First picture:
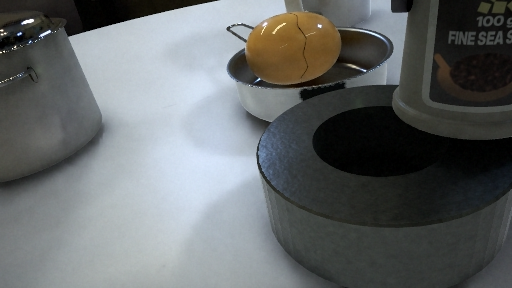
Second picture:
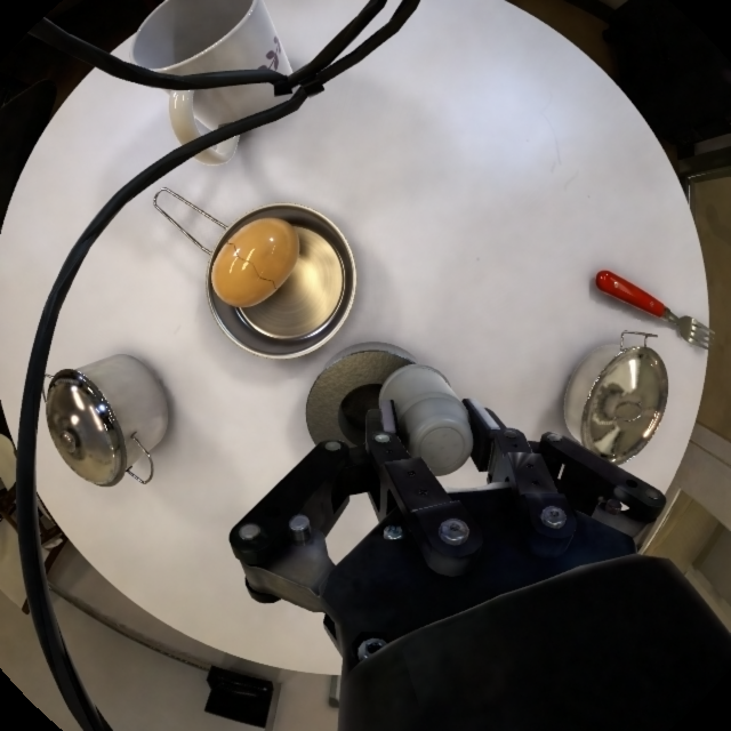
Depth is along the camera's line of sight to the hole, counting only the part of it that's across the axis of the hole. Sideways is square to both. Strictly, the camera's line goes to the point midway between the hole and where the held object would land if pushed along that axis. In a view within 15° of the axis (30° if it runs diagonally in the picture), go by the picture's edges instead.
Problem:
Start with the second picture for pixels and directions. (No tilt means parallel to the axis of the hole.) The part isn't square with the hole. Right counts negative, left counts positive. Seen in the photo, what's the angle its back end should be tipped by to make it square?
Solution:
2°

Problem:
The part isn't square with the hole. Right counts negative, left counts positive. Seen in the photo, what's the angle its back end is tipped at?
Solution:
-2°

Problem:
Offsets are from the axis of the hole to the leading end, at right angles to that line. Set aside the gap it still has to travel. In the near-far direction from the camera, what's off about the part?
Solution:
It's too near the camera.

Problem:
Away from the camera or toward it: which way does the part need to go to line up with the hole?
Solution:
away

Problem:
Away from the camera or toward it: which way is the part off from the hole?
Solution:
toward

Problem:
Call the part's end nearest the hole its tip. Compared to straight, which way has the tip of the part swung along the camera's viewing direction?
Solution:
Away from the camera

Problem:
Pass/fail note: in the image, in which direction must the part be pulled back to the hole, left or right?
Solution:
Left
